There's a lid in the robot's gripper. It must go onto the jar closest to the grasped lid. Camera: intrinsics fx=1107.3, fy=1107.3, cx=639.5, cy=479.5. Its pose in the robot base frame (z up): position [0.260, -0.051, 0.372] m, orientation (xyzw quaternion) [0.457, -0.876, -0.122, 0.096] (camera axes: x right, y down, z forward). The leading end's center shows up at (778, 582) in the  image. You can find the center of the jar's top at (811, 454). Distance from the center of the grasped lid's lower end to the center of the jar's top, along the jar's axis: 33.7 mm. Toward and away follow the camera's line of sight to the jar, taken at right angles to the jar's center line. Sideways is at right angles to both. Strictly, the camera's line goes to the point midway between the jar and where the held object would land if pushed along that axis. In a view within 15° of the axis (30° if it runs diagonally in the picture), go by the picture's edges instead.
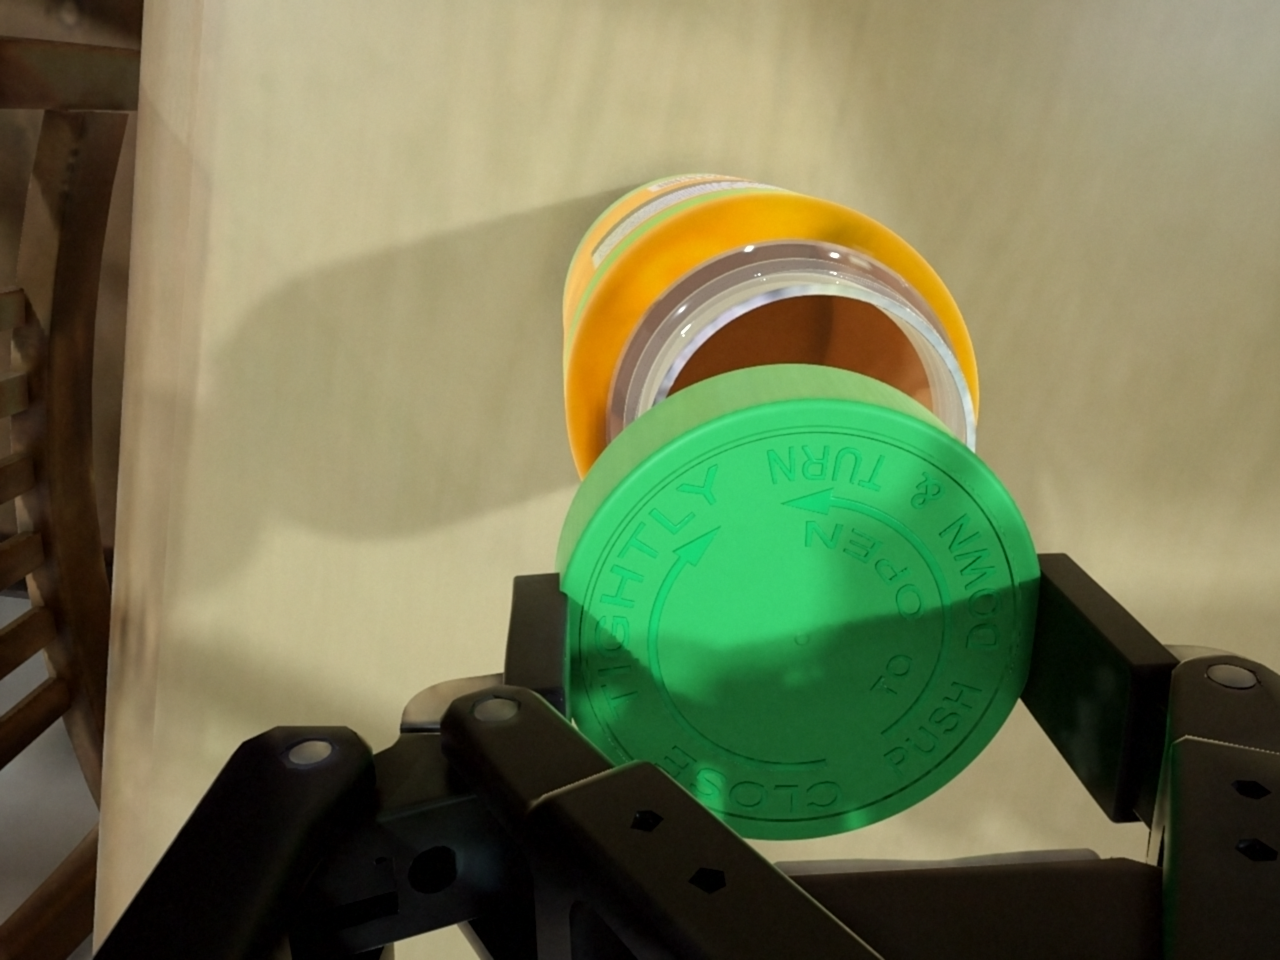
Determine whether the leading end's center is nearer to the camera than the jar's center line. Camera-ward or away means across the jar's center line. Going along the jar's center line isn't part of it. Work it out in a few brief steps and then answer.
Leading end at (778, 582), jar at (811, 454)
Gap along the axis ≈ 33.7 mm
Pushed straight on, it lands at (746, 511)
Its miss has a component of 17.4 px further from the camera
Scale that way ≈ 5.09 px/mm
Offset = 17.4 / 5.09 = 3.4 mm
Answer: no
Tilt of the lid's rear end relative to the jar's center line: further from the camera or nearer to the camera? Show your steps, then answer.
If it were straight, the lid would be seen about 25° from end-on
It's seen about 27° from end-on
Its rear end leans 27 - 25 = 2° further from the camera, so its leading end points nearer to the camera
Answer: further
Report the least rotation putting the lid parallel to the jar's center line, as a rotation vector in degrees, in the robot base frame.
[1, 2, 0]
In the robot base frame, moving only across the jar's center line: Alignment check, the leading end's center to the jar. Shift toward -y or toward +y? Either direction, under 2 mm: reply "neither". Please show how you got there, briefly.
Move to the right ≈ 15.6 mm, along [-0.07, -1.00, 0.00]
Move further from the camera ≈ -3.4 mm, along [-1.00, 0.07, 0.00]
y: 15.6 × -1.0 + -3.4 × 0.07 = -15.8 mm
Answer: -y
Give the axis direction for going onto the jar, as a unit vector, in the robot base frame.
[0.00, 0.00, -1.00]
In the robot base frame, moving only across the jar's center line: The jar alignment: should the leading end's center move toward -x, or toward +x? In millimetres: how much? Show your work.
Move to the right ≈ 15.6 mm, along [-0.07, -1.00, 0.00]
Move further from the camera ≈ -3.4 mm, along [-1.00, 0.07, 0.00]
x: 15.6 × -0.07 + -3.4 × -1.0 = 2.3 mm
Answer: +x, 2.3 mm
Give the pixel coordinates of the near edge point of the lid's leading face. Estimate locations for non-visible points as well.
(667, 397)
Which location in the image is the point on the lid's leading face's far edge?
(875, 744)
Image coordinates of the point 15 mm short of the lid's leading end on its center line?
(796, 626)
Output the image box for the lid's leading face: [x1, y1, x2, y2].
[554, 364, 997, 773]
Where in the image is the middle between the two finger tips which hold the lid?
(781, 605)
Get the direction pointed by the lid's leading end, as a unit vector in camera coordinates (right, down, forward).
[-0.06, -0.33, 0.94]
